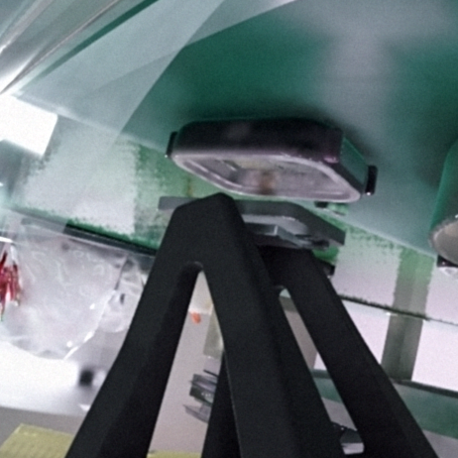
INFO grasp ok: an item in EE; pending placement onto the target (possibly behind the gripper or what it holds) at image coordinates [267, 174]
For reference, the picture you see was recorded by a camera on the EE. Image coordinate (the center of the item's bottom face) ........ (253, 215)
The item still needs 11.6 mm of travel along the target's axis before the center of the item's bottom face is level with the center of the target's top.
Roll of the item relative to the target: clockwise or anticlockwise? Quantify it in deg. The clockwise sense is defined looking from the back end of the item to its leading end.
1 degree anticlockwise
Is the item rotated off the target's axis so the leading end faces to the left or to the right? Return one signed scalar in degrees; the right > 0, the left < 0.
-1
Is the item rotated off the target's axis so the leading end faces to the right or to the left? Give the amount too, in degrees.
1 degree left
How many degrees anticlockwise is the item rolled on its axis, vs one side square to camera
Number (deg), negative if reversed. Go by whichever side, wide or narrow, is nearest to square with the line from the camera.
+34
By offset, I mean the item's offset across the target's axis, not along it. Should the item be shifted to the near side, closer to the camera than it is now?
No
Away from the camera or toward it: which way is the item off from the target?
toward
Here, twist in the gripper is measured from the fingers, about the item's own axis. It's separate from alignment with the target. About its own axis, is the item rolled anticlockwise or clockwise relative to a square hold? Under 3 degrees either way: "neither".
neither
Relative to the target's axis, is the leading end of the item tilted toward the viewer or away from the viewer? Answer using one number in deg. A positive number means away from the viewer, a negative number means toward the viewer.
0
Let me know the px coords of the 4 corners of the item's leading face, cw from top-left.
(154, 195), (295, 201), (350, 234), (224, 224)
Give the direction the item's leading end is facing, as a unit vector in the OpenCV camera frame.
[0.19, -0.97, 0.18]
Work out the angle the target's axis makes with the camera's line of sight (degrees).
75
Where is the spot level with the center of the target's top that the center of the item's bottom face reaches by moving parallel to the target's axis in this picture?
(263, 168)
